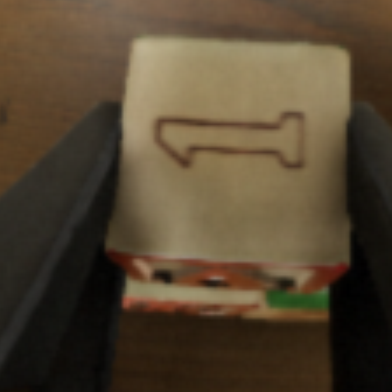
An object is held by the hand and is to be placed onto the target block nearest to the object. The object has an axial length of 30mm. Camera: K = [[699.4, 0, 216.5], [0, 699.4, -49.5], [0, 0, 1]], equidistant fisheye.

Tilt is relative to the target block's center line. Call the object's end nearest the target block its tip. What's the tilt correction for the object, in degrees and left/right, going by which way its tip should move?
9.6° left
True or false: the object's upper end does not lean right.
true
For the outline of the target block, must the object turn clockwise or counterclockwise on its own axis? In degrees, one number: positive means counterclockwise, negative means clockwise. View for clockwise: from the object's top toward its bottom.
1.7
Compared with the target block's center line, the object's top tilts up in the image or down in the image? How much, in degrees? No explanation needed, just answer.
up, 0.1°
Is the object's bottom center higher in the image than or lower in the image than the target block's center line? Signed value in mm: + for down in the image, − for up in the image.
0.3
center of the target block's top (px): [192, 231]
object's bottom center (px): [231, 200]
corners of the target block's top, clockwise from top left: [128, 154], [263, 166], [260, 307], [115, 297]
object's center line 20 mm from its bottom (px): [233, 167]
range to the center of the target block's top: 14.7 cm
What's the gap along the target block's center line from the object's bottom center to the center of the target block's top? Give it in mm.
Can't tell exactly when looking along the axis: about 26 to 42 mm. A look from the side would settle it.
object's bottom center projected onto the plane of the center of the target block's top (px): [204, 233]
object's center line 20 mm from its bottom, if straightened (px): [257, 168]
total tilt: 9.6°
